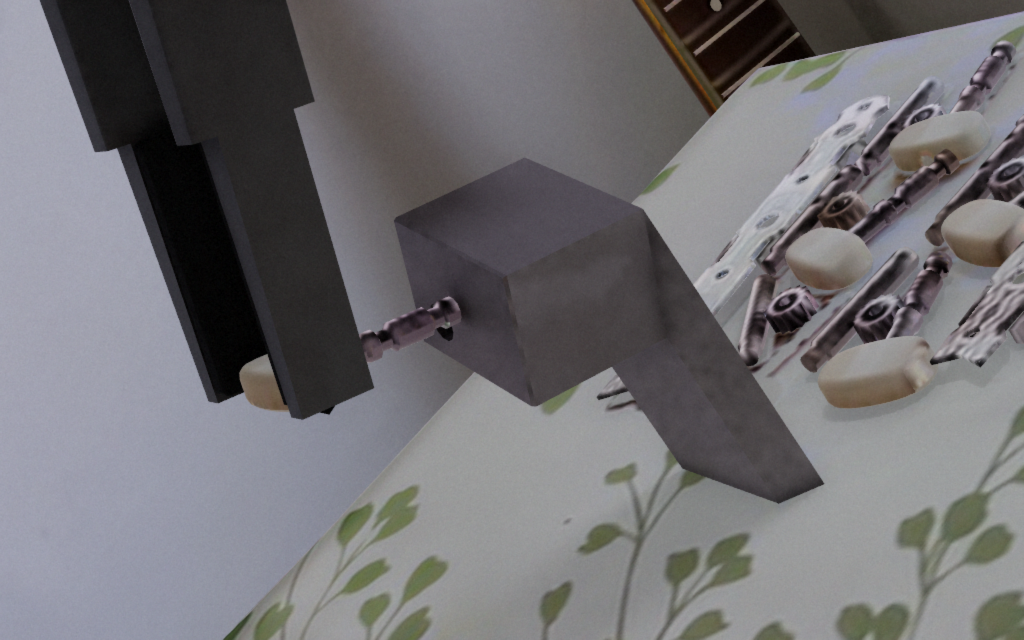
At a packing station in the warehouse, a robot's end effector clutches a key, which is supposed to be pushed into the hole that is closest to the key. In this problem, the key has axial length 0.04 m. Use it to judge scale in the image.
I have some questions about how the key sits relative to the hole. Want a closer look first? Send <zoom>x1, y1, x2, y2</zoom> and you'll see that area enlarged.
<zoom>330, 230, 510, 410</zoom>
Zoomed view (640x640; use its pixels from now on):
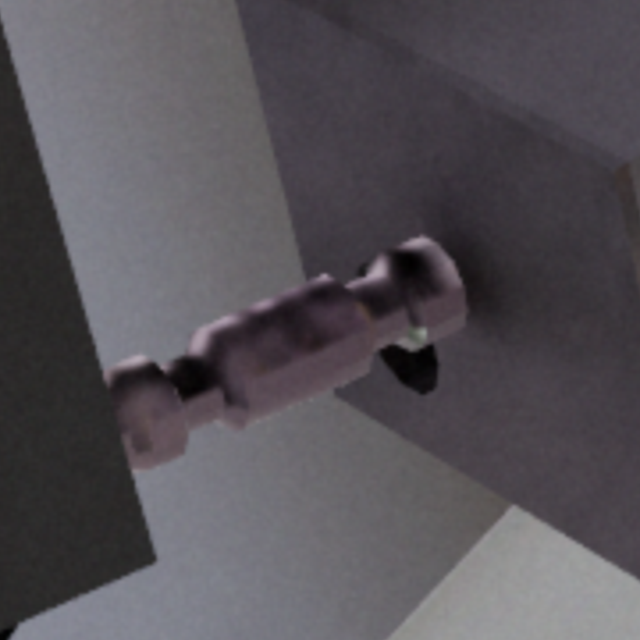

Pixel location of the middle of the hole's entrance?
[396, 327]

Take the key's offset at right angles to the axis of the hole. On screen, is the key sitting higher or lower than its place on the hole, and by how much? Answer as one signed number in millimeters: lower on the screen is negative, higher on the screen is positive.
+1 mm

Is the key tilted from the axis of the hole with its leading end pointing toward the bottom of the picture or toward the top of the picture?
Down

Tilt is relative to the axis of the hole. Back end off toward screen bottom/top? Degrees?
Toward screen top, 2°

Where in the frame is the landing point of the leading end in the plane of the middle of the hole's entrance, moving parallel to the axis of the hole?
[448, 279]

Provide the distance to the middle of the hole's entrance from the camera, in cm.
35.6 cm

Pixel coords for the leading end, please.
[438, 283]

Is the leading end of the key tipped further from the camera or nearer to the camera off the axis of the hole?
Further

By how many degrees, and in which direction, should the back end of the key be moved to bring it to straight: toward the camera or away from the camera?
4°, away from the camera

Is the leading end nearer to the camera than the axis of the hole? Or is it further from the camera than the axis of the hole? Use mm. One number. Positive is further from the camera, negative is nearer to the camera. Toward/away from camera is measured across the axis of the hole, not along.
-9

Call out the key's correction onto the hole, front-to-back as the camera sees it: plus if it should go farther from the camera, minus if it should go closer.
+9 mm

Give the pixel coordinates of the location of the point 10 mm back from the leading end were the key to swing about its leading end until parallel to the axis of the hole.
[266, 368]

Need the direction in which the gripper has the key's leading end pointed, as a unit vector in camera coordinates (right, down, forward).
[0.80, -0.36, 0.47]
